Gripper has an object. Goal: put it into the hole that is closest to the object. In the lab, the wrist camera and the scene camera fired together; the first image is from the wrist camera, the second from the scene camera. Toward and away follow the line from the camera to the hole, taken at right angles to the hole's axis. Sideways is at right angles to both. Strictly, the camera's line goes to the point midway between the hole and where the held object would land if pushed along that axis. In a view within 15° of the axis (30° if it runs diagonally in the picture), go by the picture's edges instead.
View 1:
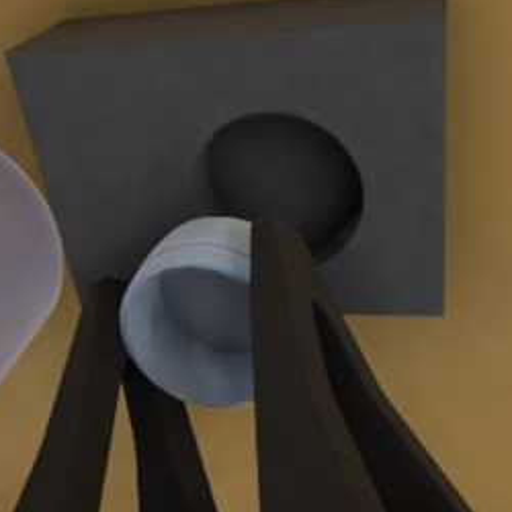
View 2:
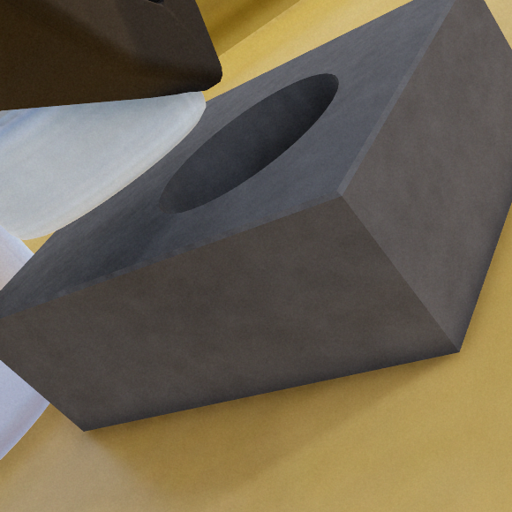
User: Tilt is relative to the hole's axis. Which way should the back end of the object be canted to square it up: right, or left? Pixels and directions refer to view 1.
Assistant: It should be canted right.

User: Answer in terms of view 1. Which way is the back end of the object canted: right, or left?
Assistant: It's canted left.

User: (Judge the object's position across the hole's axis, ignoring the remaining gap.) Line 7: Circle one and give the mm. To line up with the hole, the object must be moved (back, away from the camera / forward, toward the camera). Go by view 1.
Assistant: Forward, toward the camera, 18.2 mm

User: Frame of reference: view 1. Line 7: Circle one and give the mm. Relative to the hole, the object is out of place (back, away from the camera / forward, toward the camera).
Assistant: Back, away from the camera, 18.2 mm

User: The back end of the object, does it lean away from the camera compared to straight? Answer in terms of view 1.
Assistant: No
